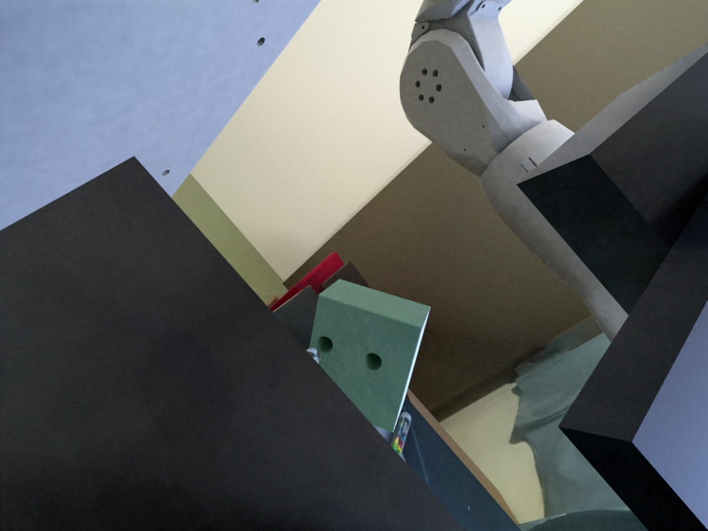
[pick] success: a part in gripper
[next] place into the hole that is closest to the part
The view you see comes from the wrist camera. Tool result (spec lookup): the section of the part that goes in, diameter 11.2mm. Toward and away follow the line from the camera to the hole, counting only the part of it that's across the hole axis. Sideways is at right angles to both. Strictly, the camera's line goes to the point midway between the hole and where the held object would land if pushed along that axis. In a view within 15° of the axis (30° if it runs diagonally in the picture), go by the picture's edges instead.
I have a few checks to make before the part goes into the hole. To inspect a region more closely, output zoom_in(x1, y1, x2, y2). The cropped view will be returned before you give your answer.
zoom_in(270, 290, 370, 390)
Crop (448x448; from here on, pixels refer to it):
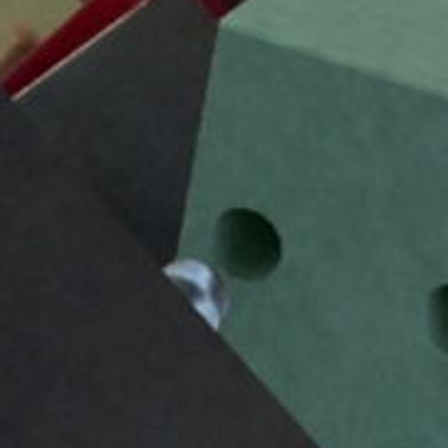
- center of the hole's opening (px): (245, 244)
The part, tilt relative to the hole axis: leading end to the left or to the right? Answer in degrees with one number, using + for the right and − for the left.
-5
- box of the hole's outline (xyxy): [208, 207, 282, 281]
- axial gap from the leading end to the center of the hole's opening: 29.4 mm
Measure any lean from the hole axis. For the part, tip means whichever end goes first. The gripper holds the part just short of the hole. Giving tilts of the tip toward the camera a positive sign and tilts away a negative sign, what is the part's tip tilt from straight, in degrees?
-15°
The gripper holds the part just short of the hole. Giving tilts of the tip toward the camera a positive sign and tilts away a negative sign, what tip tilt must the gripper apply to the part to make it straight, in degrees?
+15°
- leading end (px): (191, 294)
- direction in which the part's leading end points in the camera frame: [0.08, -0.10, 0.99]
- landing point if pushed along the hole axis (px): (267, 212)
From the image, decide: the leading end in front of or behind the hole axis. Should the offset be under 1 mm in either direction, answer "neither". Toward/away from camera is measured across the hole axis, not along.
in front
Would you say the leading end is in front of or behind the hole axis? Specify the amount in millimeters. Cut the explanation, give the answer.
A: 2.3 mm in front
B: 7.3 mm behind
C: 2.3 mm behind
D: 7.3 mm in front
D
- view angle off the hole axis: 34°
